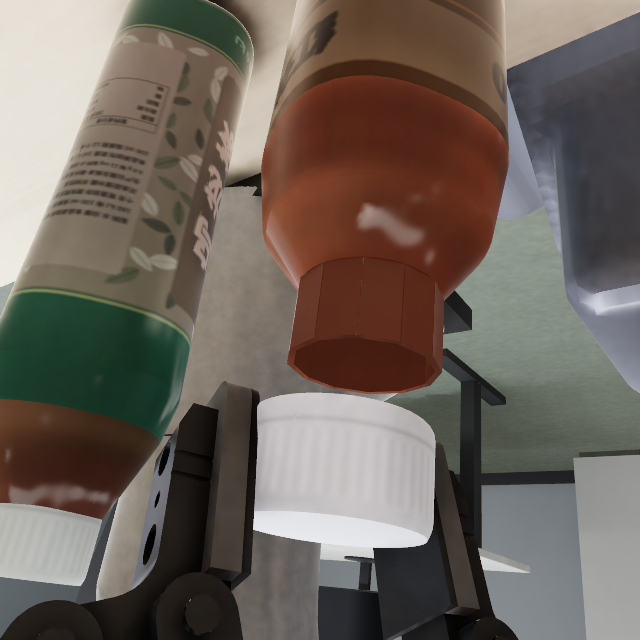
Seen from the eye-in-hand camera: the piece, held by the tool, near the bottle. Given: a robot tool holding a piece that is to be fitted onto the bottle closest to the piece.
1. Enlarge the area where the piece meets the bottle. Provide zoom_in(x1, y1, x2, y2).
zoom_in(130, 200, 510, 580)
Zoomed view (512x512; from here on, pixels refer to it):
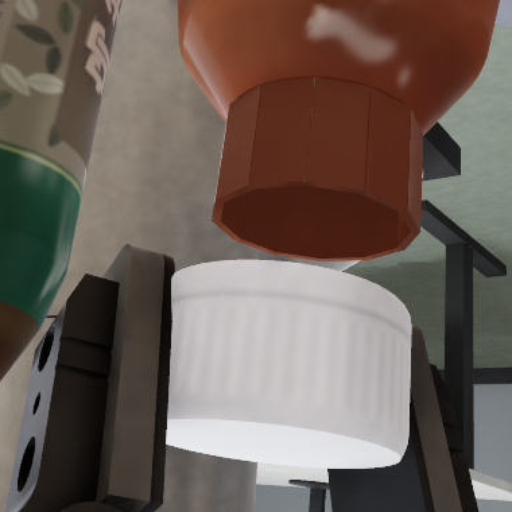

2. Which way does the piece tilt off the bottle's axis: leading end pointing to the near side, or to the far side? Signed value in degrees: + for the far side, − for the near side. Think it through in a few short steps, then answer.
If it were straight, the piece would be seen about 74° from end-on
It's seen about 72° from end-on
Its tail end leans 74 - 72 = 2° to the near side, so its leading end points to the far side
Answer: 2

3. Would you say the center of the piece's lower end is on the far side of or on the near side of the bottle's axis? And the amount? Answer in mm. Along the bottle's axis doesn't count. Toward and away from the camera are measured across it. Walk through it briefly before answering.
Leading end at [282, 303], bottle at [313, 225]
Gap along the axis ≈ 13.0 mm
Pushed straight on, it lands at [290, 225]
Its miss has a component of 1.4 px to the far side
Scale that way ≈ 2.33 px/mm
Offset = 1.4 / 2.33 = 0.6 mm
Answer: 0.6 mm to the far side

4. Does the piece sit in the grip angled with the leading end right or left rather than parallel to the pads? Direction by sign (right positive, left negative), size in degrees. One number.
0

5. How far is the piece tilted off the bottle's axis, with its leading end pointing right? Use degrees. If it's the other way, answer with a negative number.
0

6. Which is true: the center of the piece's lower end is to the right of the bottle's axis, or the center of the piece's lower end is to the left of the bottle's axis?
left

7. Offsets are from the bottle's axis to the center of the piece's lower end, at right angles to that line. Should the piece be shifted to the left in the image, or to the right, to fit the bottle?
It should be shifted to the right.

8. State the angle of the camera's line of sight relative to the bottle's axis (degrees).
68

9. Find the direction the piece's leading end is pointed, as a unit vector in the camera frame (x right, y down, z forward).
[0.11, -0.88, 0.46]
